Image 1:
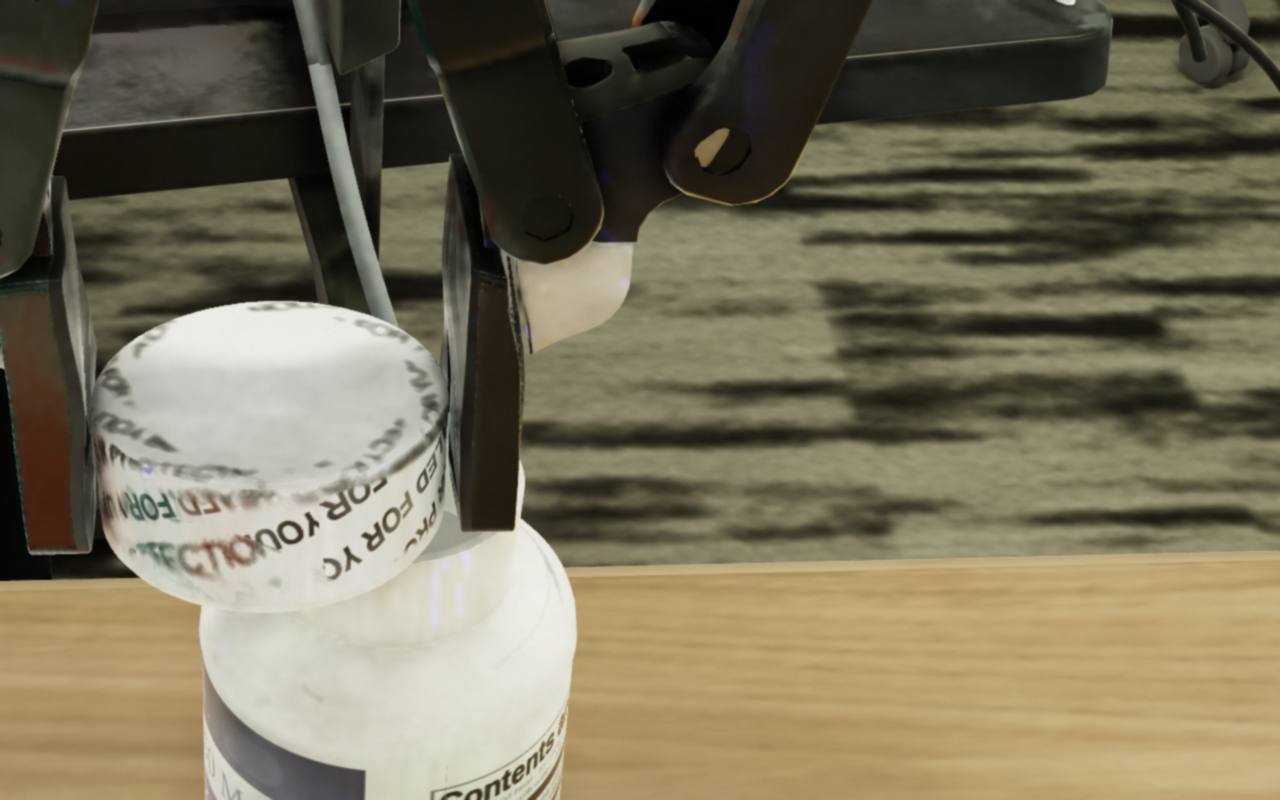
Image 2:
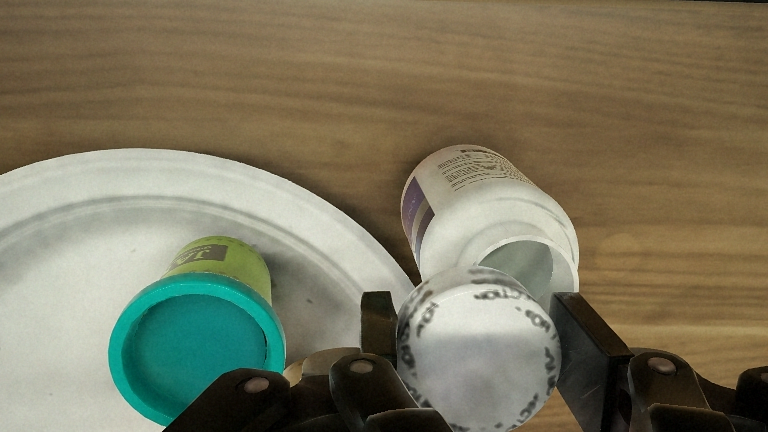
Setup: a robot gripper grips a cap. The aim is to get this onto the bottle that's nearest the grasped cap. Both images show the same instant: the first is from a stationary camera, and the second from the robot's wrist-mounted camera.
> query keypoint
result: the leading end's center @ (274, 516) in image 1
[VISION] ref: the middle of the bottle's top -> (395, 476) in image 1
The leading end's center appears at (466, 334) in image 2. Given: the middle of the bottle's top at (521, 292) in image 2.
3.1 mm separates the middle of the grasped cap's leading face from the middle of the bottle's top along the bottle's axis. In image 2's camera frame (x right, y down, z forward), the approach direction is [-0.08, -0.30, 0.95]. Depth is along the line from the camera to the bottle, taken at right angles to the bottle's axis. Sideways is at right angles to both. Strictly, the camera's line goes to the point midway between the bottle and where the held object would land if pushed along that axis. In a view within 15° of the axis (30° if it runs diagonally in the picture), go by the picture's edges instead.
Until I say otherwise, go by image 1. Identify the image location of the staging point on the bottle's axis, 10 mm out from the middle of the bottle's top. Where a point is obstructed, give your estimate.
(397, 409)
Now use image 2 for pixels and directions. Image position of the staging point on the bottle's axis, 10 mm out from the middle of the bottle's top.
(532, 308)
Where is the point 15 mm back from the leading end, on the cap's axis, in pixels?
(477, 359)
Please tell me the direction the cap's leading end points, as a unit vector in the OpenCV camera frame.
[-0.06, -0.22, 0.97]
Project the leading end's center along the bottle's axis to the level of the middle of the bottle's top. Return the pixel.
(463, 329)
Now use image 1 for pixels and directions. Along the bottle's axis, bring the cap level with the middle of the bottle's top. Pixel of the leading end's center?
(274, 536)
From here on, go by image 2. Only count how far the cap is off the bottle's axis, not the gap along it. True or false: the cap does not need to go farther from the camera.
True
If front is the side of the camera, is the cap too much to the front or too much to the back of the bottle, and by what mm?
Too much to the back, 2 mm.
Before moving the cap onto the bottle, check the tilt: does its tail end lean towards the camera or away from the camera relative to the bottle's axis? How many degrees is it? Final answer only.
Towards, 5 degrees
